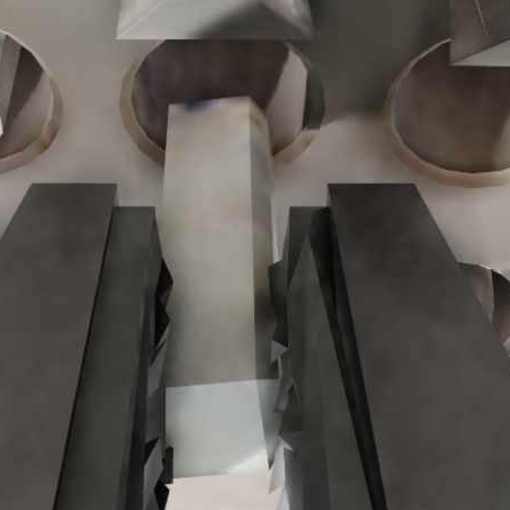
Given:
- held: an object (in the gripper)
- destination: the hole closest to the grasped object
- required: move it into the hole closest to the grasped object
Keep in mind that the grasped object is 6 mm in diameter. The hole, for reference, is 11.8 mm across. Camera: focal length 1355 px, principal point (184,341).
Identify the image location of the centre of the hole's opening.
(222,107)
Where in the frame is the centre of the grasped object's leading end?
(222,140)
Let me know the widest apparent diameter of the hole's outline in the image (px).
185 px
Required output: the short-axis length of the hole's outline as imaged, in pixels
144 px
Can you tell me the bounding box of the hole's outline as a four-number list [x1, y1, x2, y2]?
[130, 30, 314, 175]
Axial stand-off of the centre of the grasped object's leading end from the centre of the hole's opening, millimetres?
2.6 mm
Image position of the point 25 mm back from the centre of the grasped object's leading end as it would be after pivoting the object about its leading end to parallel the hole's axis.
(205,464)
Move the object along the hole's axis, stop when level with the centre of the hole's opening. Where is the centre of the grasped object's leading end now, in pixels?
(224,113)
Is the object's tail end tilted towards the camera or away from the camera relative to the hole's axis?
towards
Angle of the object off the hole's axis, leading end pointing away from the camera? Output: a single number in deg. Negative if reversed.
10
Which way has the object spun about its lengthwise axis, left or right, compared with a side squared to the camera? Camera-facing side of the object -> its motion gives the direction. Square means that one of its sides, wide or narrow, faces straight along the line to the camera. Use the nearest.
left
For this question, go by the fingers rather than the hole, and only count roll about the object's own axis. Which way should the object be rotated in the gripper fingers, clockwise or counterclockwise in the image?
Clockwise
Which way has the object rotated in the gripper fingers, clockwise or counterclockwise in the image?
Counterclockwise
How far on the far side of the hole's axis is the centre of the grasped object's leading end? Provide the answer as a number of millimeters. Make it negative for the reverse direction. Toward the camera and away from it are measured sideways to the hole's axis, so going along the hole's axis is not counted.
0.5
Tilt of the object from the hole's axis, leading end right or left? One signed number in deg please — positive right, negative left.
-1
